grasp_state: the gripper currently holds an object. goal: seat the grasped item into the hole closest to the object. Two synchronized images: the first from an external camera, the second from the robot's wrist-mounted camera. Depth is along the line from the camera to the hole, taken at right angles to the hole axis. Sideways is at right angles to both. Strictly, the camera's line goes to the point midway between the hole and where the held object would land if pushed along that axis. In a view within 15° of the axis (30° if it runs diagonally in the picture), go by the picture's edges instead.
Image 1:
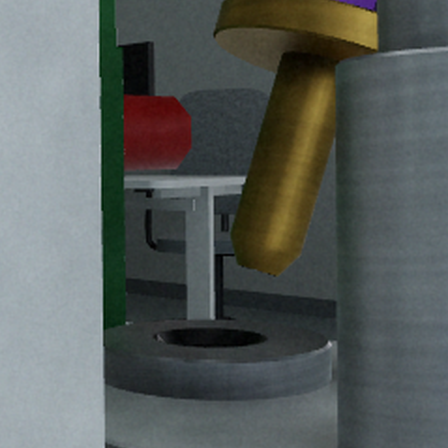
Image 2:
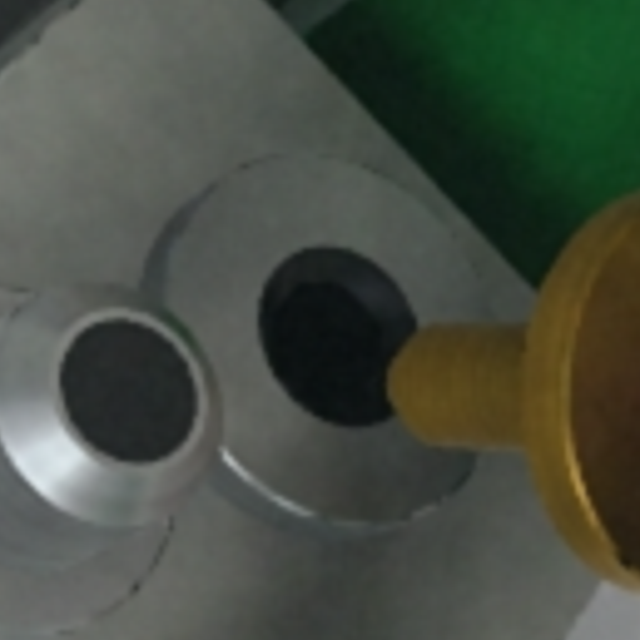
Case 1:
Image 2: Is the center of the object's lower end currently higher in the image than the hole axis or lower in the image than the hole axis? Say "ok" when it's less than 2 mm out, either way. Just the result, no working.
lower
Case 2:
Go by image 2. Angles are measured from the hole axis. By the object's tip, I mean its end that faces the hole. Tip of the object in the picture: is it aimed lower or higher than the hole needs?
higher
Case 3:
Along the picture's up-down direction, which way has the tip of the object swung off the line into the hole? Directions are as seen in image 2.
Upward
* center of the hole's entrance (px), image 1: [209, 337]
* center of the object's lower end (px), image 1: [257, 270]
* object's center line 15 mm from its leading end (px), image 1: [295, 140]
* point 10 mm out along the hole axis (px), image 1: [208, 247]
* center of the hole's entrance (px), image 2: [342, 336]
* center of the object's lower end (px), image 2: [414, 383]
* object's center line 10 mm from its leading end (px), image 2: [516, 386]
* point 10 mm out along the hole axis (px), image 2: [423, 291]
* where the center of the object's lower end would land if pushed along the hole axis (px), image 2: [354, 413]
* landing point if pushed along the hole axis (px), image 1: [258, 337]
